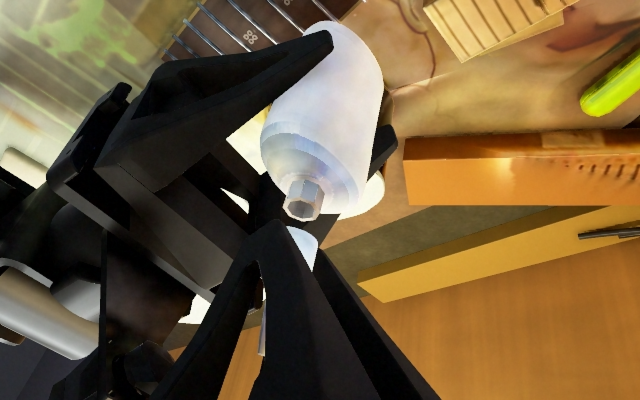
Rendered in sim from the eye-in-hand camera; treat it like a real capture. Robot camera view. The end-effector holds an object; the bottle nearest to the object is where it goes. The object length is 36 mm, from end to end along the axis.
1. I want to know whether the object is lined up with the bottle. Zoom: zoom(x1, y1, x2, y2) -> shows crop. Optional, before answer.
zoom(160, 130, 420, 390)
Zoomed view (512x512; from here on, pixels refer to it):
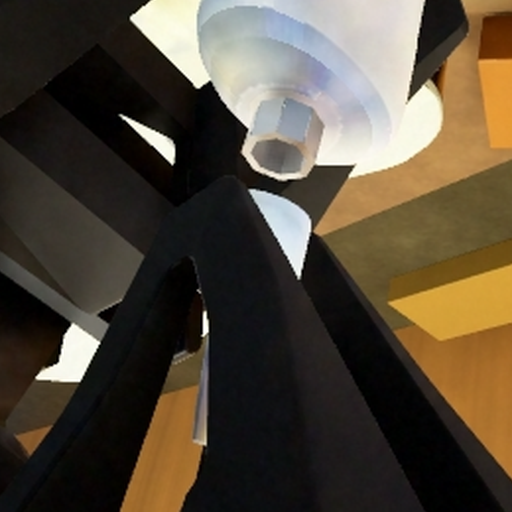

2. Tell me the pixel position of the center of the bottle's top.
(277, 157)

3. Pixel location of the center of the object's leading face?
(260, 216)

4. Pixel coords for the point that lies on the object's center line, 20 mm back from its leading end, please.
(228, 336)

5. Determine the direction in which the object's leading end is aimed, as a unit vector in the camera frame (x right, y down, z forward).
[0.20, -0.82, 0.53]

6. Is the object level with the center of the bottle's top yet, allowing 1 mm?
no

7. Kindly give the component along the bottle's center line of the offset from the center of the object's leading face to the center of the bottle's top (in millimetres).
12

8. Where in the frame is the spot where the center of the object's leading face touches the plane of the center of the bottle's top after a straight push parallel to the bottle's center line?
(277, 159)

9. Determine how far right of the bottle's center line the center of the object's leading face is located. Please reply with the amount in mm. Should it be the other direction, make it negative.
0

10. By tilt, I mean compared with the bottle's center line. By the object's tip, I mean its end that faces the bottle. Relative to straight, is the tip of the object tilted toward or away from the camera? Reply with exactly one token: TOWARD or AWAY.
TOWARD

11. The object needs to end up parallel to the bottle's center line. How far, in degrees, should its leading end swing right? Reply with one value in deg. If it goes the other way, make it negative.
1.8

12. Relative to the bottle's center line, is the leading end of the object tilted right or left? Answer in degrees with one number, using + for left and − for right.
1.8
